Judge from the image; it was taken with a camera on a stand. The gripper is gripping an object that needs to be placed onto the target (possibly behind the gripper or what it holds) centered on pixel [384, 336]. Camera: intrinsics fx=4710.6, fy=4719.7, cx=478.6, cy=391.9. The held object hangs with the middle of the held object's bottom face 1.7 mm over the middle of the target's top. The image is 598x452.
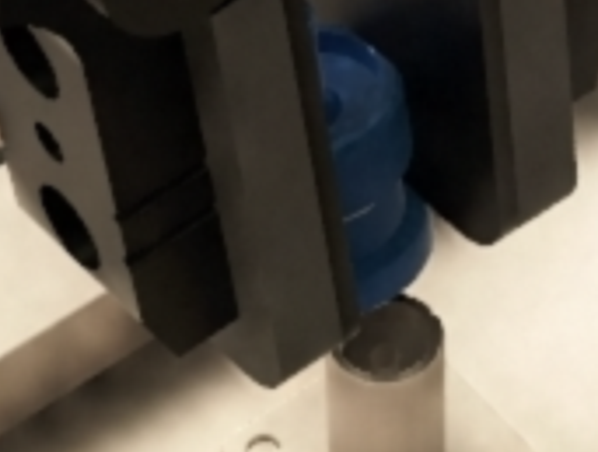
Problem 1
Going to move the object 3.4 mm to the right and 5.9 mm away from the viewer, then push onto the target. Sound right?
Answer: Not yet. That move goes the wrong way. Tilt the object's rear end 6.8° to the right and 8.1° toward the viewer, pivoting on its leading end. Shift the object 3.4 mm to the right and 5.9 mm toward the viewer. Then push it straight on.
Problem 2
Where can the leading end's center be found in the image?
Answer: [332, 252]
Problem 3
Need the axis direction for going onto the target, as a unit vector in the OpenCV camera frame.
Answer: [0.00, 0.58, 0.82]
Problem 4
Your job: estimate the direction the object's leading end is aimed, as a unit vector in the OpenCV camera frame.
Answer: [0.12, 0.68, 0.73]
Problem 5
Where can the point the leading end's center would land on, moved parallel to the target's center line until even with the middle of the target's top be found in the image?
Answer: [332, 267]
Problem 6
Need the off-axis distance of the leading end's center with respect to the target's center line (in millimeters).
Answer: 6.8 mm
